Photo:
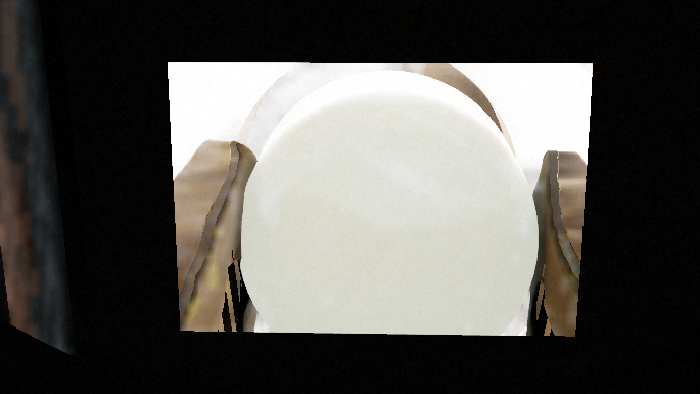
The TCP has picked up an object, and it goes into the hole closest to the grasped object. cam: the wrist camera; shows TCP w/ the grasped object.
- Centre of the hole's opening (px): (373, 189)
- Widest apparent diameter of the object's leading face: 270 px
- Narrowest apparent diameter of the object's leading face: 262 px
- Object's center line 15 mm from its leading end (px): (386, 231)
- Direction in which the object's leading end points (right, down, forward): [0.04, -0.17, 0.98]
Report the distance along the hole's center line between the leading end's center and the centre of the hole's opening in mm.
Hard to tell from nearly end-on: probably 0 to 15 mm. A look from the side would settle it.
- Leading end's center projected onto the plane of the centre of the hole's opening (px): (386, 202)
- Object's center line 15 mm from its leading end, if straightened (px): (385, 229)
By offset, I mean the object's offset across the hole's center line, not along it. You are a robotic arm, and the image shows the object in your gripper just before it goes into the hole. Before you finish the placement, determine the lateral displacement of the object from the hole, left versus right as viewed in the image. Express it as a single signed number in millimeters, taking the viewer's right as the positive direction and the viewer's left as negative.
+2 mm
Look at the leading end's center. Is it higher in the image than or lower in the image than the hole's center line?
Lower
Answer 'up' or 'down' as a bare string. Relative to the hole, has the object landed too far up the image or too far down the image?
down
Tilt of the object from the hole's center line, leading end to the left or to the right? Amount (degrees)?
1 degree left
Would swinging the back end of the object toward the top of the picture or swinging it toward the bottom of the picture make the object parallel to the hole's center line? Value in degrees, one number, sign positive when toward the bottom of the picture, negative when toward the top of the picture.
-1
